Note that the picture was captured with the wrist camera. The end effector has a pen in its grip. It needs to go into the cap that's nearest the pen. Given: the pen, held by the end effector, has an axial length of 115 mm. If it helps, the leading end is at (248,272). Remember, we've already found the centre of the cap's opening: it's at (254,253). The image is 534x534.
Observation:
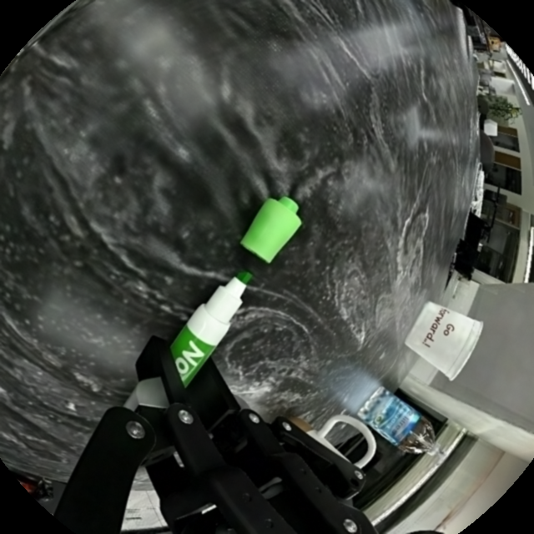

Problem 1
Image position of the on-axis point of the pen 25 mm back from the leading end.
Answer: (214,318)
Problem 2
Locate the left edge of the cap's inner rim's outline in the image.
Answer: (242,244)
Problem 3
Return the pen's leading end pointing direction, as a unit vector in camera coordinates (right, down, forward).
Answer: [0.59, -0.80, 0.06]
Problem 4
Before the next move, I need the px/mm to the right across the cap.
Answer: 2.3
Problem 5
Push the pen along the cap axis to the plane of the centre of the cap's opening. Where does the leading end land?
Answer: (259,256)
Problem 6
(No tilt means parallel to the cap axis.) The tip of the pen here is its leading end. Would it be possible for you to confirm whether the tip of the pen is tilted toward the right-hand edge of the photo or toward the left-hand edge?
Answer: It is tilted toward the right-hand edge.
